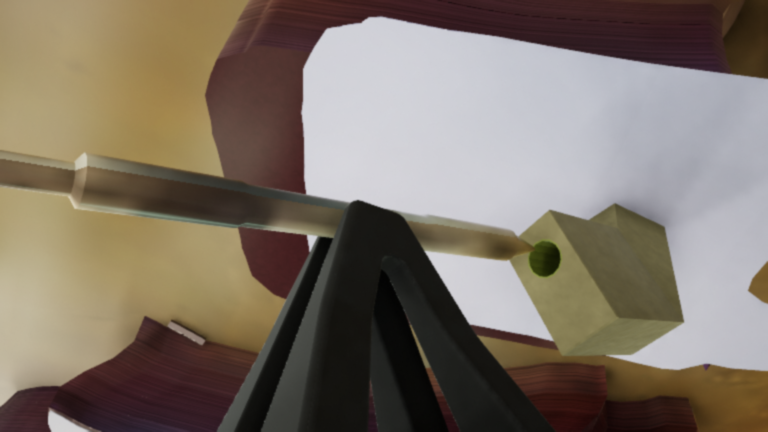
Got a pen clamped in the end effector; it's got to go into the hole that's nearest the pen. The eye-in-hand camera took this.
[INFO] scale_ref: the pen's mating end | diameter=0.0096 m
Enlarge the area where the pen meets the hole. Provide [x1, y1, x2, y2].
[450, 180, 600, 330]
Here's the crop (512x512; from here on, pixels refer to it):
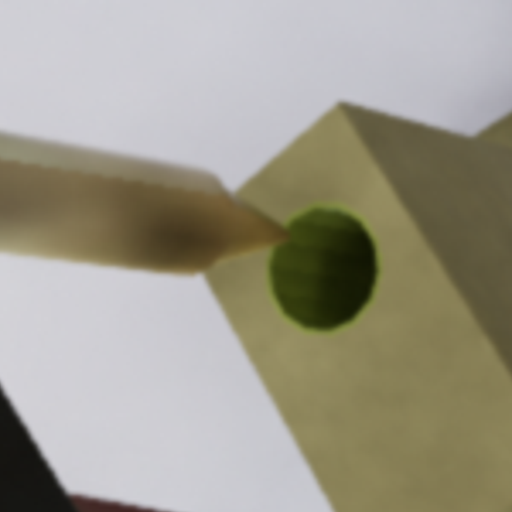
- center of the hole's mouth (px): [322, 268]
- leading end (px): [285, 235]
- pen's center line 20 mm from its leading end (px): [134, 212]
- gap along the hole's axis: 0.8 mm
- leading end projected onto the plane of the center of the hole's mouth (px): [291, 236]
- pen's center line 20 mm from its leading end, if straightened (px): [145, 208]

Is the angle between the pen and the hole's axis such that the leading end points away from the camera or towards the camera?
towards

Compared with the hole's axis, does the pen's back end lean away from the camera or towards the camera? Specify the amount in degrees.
3° away

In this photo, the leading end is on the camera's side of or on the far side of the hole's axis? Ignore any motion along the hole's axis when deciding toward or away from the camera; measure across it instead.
far side

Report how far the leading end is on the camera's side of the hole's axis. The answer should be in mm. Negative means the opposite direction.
-3.8
